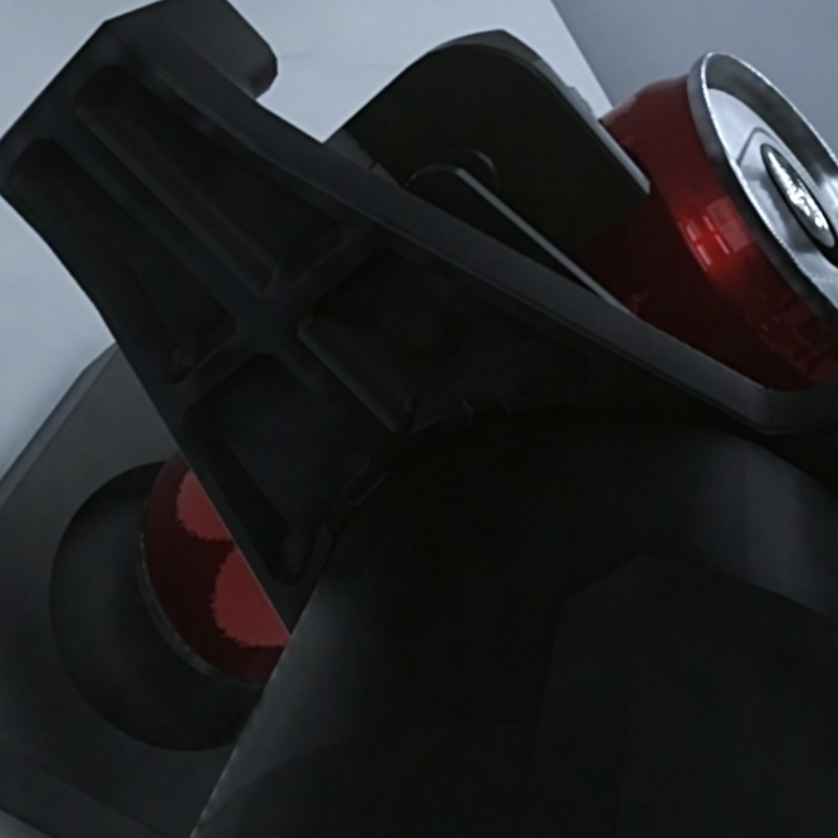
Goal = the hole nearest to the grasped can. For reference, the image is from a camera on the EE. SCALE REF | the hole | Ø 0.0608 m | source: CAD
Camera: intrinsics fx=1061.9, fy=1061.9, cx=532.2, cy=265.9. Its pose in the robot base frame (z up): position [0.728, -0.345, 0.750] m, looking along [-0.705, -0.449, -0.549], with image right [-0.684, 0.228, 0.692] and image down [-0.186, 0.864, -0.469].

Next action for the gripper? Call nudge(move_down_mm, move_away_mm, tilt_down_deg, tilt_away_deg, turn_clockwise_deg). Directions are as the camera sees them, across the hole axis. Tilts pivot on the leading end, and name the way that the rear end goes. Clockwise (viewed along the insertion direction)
nudge(0.3, -10.8, 2, -4, 0)
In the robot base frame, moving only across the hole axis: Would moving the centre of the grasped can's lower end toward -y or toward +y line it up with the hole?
+y
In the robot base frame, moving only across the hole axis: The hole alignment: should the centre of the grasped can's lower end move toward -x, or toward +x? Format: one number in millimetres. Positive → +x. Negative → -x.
+10
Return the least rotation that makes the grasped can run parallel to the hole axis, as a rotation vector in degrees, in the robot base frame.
[-4, 3, 0]
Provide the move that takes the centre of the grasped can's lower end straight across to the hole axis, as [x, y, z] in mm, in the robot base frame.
[9.6, 4.8, 0.0]
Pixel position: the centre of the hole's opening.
(193, 596)
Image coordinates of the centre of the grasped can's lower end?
(244, 565)
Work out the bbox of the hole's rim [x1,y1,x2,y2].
[49, 461, 314, 751]
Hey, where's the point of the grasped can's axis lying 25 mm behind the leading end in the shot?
(314, 519)
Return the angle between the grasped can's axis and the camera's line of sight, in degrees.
40.5
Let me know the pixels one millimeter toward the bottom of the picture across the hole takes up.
4.8
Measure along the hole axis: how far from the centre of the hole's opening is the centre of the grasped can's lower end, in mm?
5 mm
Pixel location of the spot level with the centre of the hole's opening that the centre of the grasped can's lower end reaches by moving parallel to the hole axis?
(231, 572)
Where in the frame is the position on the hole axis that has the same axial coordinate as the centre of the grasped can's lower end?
(206, 589)
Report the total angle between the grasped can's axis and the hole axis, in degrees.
4.9
